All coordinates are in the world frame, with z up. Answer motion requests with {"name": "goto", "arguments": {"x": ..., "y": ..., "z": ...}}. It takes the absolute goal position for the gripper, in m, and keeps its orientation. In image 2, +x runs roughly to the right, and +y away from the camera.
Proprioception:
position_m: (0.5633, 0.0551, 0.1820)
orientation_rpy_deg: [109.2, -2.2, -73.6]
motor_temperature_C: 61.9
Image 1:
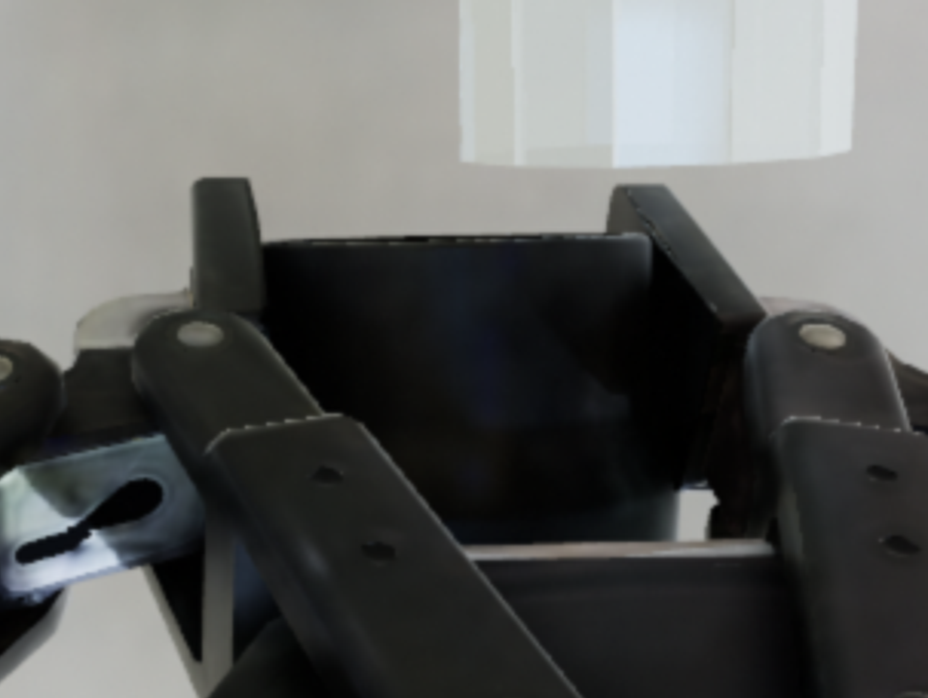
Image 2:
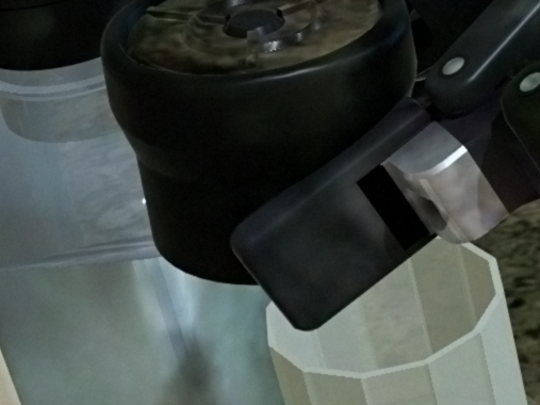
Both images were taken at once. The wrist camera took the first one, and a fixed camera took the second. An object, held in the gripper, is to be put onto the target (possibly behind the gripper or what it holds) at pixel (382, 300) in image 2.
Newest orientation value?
[109.2, -2.2, -73.6]
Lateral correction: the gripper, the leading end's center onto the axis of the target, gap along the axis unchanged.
{"name": "goto", "arguments": {"x": 0.5768, "y": 0.0365, "z": 0.1820}}
